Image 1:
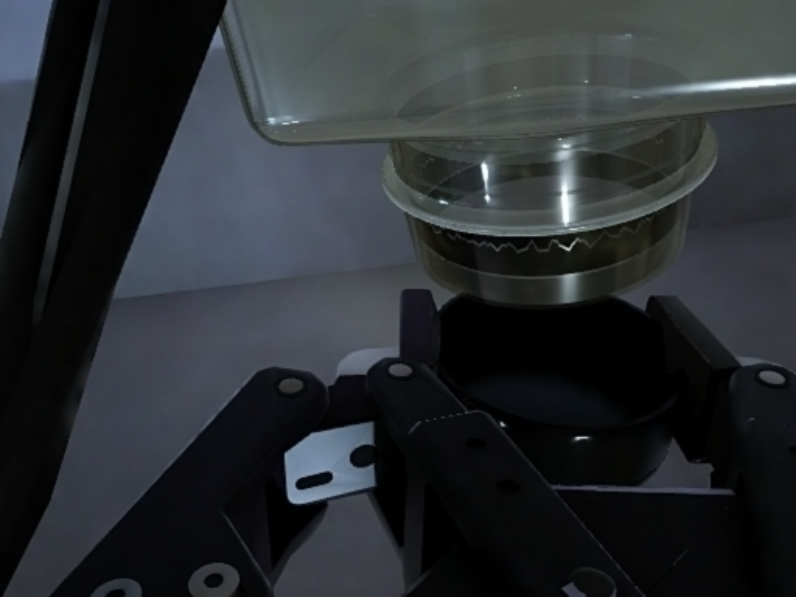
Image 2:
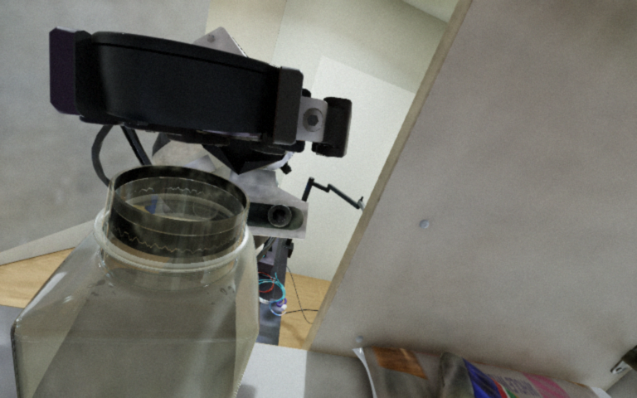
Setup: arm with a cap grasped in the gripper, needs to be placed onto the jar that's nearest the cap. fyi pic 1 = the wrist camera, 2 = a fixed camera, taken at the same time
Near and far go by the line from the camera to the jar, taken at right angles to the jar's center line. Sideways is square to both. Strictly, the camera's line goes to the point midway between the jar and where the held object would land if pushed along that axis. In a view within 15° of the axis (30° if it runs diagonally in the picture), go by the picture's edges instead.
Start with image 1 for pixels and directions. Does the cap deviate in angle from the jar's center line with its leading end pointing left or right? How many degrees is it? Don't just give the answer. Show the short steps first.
Leading end at (554, 343)
10 mm back along its center line: (547, 380)
If it were straight, that would be at (555, 378)
The difference has a component of 8.1 px left
At about 4.66 px/mm, that's 8.1 / 4.66 = 1.7 mm
Its tail end leans asin(1.7 / 10) = 10° that way, so its leading end points right
=> Right, 10°

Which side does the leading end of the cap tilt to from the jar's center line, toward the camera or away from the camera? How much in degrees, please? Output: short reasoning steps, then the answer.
Leading end at (554, 343)
10 mm back along its center line: (547, 380)
If it were straight, that would be at (555, 378)
The difference has a component of 2.4 px toward the camera
At about 3.09 px/mm, that's 2.4 / 3.09 = 0.8 mm
Its tail end leans asin(0.8 / 10) = 5° that way, so its leading end points away from the camera
=> Away, 5°
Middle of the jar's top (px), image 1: (544, 231)
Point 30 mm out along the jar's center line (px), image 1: (550, 355)
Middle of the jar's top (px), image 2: (187, 189)
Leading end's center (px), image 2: (202, 118)
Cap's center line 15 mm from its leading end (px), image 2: (202, 71)
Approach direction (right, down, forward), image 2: [-0.33, 0.88, 0.35]
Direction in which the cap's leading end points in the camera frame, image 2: [-0.15, 0.93, 0.33]
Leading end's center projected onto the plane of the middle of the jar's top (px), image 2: (188, 193)
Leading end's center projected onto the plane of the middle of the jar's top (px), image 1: (549, 223)

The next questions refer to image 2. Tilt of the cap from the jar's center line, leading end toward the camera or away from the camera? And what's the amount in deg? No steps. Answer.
Toward, 6°

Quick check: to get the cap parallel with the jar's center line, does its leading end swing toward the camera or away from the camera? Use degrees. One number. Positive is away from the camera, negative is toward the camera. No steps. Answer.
+6
